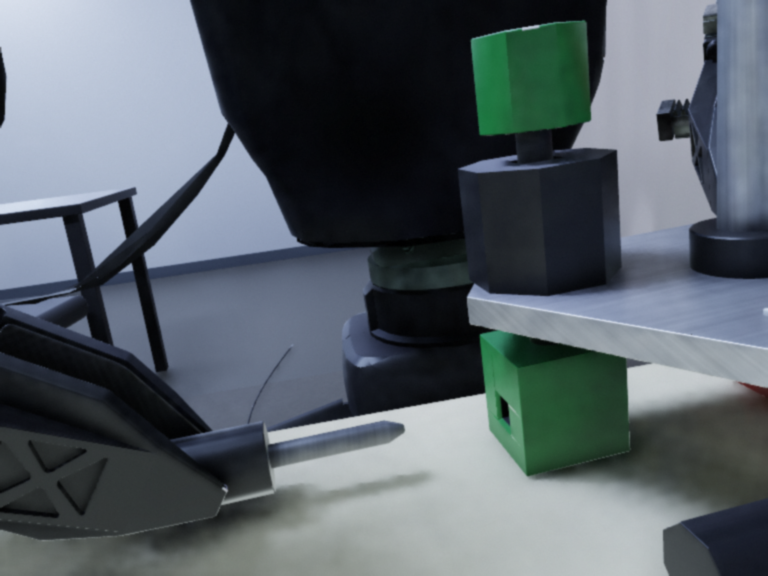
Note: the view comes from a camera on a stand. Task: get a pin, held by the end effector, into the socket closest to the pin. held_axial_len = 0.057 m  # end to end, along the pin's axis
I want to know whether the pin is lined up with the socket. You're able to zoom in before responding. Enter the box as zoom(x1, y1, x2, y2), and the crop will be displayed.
zoom(210, 256, 530, 576)
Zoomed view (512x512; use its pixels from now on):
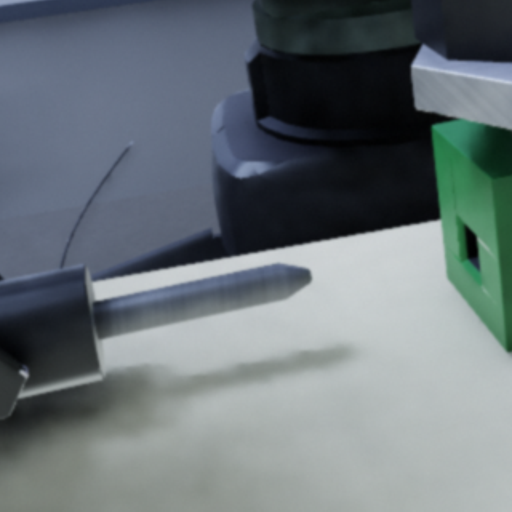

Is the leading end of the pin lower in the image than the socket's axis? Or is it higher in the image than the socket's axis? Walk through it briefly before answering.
Leading end at [310, 275], socket at [470, 250]
Gap along the axis ≈ 22.4 mm
Pushed straight in, it lands at [466, 240]
Its miss has a component of 10.0 px up in the image
Scale that way ≈ 7.38 px/mm
Offset = 10.0 / 7.38 = 1.4 mm
Final answer: higher

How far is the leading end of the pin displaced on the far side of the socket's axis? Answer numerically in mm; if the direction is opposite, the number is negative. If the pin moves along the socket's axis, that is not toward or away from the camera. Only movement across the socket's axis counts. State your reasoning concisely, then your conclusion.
Leading end at [310, 275], socket at [470, 250]
Gap along the axis ≈ 22.4 mm
Pushed straight in, it lands at [466, 240]
Its miss has a component of 1.5 px farther from the camera
Scale that way ≈ 2.08 px/mm
Offset = 1.5 / 2.08 = 0.7 mm
Final answer: 0.7

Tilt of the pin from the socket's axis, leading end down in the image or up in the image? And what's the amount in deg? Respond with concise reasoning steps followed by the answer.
Leading end at [310, 275]
30 mm back along its center line: [90, 322]
If it were straight, that would be at [90, 324]
The difference has a component of 2.2 px up in the image
At about 7.78 px/mm, that's 2.2 / 7.78 = 0.3 mm
Its rear end leans asin(0.3 / 30) = 1° that way, so its leading end points down in the image
Final answer: down, 1°
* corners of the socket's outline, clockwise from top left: [460, 220], [476, 237], [481, 280], [464, 261]
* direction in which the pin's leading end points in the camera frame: [0.97, -0.17, 0.14]
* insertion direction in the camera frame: [0.97, -0.18, 0.15]
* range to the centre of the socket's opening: 14.6 cm
